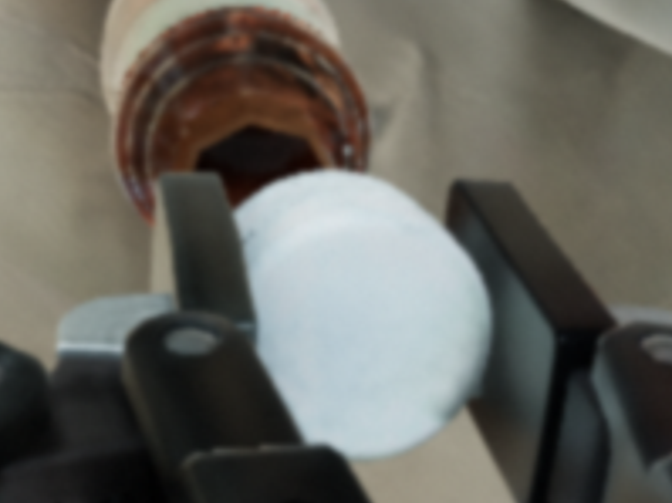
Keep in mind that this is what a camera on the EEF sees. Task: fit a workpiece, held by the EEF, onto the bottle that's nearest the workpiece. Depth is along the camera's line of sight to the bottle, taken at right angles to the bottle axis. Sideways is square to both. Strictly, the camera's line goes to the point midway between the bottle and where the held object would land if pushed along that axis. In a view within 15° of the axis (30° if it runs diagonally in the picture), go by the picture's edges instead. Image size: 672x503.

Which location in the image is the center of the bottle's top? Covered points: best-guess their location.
(259, 196)
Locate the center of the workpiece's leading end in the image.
(325, 291)
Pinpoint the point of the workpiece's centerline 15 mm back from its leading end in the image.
(353, 329)
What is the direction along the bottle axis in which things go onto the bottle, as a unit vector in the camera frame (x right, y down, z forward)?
[0.08, -0.19, 0.98]
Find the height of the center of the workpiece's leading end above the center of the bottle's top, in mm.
35.9
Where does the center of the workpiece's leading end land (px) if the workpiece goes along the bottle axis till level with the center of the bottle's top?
(293, 207)
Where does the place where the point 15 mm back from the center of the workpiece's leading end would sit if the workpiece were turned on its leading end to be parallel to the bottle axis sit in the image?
(343, 338)
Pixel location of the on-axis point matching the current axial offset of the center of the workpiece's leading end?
(284, 278)
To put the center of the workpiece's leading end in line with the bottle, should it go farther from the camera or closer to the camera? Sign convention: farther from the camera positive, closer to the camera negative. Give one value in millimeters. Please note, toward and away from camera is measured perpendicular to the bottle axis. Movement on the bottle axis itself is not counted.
-3.1
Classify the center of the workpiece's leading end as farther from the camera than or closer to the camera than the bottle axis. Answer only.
Farther
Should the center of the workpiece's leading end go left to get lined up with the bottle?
Yes
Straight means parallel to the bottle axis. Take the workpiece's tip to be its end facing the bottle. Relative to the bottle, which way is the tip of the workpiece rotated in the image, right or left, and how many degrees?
Left, 5 degrees
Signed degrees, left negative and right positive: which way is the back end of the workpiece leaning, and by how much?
+5°
